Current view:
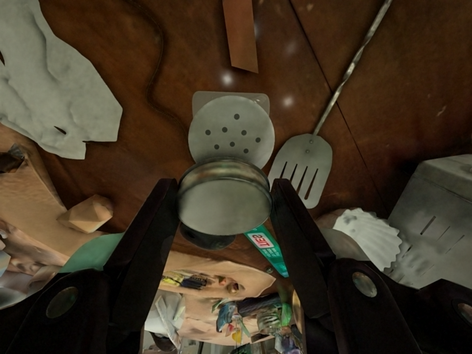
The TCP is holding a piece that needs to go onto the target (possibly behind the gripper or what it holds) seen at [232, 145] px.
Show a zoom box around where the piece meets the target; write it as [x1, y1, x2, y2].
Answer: [120, 70, 340, 290]
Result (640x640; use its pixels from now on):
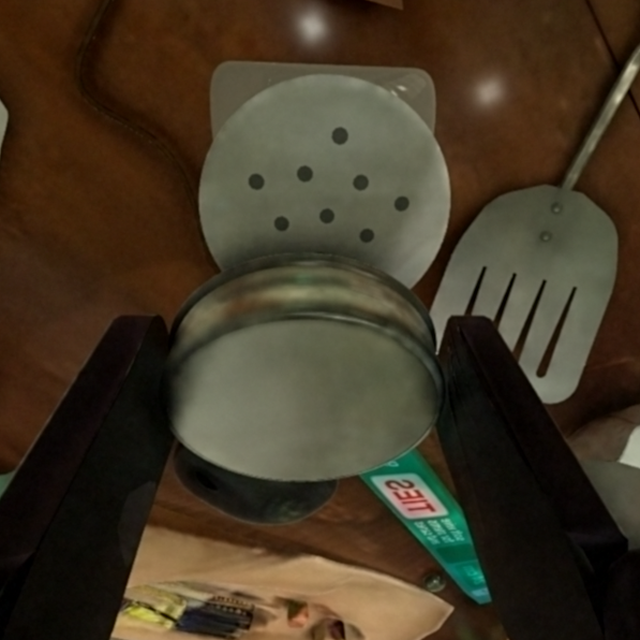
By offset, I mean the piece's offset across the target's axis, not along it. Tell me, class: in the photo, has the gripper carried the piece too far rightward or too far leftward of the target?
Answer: It has carried it too far leftward.
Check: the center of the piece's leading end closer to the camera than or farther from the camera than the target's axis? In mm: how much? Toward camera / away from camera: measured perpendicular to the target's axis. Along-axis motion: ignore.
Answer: 23 mm farther
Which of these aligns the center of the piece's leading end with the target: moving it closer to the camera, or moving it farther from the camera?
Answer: closer
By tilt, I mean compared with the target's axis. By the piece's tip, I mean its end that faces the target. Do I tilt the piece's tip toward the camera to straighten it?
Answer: No.
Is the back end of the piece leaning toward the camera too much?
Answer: No
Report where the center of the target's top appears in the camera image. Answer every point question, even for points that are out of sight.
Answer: (326, 219)
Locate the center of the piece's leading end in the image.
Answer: (305, 361)
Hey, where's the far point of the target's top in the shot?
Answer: (327, 326)
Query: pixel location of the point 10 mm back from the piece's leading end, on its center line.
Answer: (305, 410)
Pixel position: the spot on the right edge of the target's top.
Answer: (451, 218)
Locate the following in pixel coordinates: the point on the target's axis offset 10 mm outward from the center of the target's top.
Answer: (329, 243)
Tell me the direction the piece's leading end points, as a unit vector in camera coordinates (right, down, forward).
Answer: [-0.05, -0.66, 0.75]
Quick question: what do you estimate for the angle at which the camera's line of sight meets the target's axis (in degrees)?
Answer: 18
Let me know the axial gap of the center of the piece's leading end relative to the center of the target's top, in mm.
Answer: 5
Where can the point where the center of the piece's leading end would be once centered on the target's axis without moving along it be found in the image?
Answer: (328, 231)
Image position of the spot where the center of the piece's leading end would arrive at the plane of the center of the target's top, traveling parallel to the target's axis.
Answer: (306, 343)
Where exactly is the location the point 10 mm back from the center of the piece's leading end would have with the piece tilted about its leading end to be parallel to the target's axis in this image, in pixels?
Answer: (305, 401)
